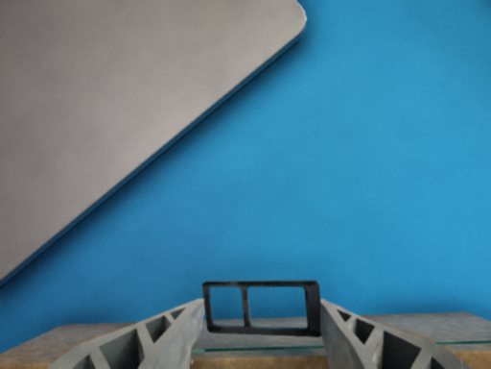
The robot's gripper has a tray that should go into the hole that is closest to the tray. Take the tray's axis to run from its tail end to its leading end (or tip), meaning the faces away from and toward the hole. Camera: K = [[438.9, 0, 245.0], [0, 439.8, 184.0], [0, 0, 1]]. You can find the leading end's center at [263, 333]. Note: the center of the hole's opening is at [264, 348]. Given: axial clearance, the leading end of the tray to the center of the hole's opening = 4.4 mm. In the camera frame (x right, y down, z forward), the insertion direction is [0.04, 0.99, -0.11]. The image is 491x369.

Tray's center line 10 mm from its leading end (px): [262, 296]
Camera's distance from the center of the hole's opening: 12.5 cm
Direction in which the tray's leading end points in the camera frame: [0.05, 1.00, 0.06]
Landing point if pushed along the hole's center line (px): [264, 351]

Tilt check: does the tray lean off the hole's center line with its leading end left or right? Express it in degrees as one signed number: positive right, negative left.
0

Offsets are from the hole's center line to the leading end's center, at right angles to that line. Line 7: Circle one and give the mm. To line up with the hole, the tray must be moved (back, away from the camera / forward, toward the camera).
Back, away from the camera, 2.6 mm

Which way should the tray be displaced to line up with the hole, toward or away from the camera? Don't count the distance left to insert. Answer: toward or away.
away

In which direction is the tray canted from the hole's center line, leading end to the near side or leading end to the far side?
Far side

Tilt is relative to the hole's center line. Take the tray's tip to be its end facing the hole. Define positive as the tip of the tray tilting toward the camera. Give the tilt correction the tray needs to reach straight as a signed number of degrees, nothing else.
10

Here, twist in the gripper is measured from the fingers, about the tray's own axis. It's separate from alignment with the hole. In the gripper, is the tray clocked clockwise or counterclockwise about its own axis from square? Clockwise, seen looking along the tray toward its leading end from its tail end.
Clockwise

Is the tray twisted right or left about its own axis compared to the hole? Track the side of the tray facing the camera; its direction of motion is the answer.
Left
